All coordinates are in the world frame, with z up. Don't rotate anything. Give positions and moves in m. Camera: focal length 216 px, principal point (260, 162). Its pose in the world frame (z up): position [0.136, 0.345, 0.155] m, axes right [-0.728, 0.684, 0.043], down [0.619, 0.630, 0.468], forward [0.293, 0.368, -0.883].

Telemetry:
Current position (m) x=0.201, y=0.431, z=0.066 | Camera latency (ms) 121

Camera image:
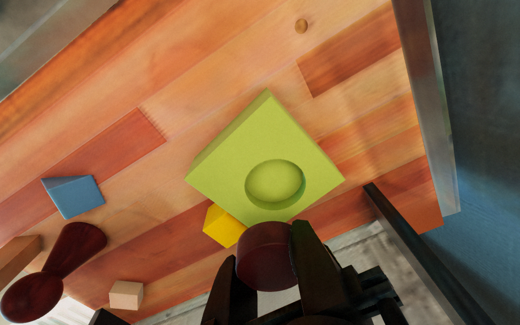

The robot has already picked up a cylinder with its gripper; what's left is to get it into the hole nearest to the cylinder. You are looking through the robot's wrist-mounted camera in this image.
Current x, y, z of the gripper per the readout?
x=0.201, y=0.431, z=0.066

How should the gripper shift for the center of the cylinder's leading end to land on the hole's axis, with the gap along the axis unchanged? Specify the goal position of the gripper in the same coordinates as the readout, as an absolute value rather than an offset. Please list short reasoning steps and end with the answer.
Now at x=0.201, y=0.431, z=0.066
Move by x=-0.019, y=-0.013, z=0.000
x: 0.201 - 0.019 = 0.182
y: 0.431 - 0.013 = 0.418
z: 0.066 + 0.000 = 0.066
Answer: x=0.182, y=0.418, z=0.066
